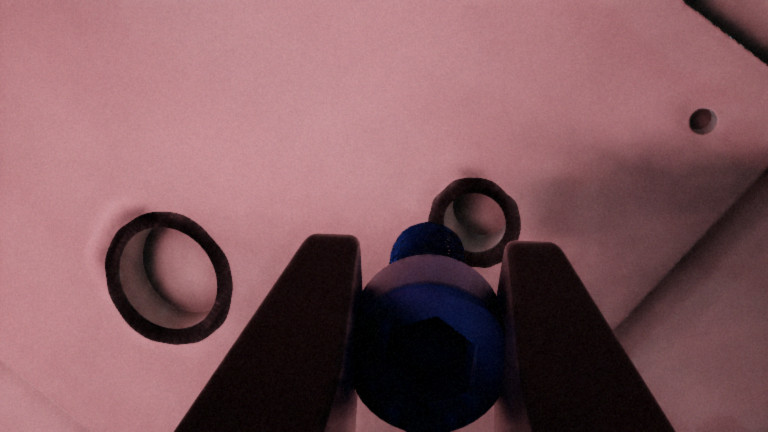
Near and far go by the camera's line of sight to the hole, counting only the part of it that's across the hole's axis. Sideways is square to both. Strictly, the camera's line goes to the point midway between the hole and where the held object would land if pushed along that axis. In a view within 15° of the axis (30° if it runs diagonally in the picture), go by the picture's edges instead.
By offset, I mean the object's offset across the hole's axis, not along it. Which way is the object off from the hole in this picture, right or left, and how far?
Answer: Left, 3.2 mm

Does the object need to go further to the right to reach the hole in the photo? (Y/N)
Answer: Y

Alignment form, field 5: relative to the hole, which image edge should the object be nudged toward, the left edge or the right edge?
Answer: Right edge

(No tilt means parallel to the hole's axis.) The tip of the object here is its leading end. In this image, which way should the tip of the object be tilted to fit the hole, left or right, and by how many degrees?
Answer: Right, 9 degrees

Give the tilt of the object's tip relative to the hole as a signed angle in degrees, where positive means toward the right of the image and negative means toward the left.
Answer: -9°

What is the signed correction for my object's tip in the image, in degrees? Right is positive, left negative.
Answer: 9°

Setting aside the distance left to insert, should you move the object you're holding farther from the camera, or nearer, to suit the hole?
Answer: Farther

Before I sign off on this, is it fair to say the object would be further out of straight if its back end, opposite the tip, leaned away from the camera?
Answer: No

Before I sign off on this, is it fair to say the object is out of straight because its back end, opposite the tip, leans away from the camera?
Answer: No
